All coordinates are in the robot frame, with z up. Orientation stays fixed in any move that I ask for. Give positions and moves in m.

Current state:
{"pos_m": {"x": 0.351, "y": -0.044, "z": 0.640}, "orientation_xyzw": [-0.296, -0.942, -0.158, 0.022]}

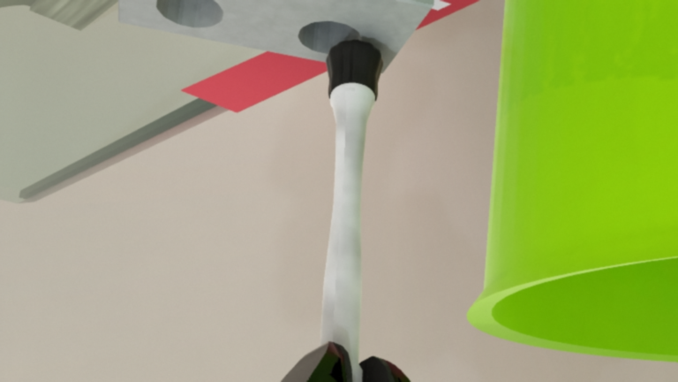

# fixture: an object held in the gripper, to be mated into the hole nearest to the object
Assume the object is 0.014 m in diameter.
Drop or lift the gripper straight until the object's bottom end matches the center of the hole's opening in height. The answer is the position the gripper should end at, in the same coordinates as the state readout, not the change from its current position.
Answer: {"x": 0.351, "y": -0.044, "z": 0.637}

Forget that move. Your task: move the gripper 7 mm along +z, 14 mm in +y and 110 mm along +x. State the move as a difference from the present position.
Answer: {"x": 0.110, "y": 0.014, "z": 0.007}
